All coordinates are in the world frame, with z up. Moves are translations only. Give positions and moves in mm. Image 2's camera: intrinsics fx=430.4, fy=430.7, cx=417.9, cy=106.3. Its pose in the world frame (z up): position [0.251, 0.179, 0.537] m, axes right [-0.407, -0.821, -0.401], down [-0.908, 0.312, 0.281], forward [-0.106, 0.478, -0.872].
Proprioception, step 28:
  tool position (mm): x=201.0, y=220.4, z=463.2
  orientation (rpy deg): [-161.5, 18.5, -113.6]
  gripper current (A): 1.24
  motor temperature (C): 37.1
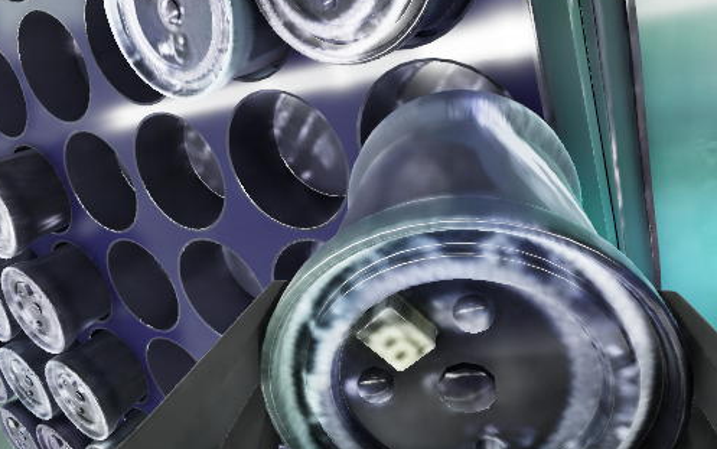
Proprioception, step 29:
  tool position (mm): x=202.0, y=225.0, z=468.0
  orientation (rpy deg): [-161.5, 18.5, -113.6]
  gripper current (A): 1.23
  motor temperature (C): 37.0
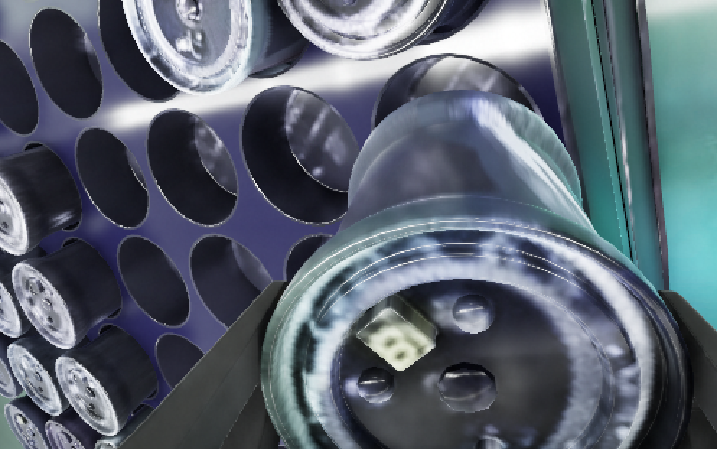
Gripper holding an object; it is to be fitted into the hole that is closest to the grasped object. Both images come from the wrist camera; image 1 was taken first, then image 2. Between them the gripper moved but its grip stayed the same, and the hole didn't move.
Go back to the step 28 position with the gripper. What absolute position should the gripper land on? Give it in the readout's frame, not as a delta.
x=201.0, y=220.4, z=463.2
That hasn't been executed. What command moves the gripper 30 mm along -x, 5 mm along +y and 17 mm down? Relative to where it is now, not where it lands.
x=-30.0, y=5.0, z=-17.0
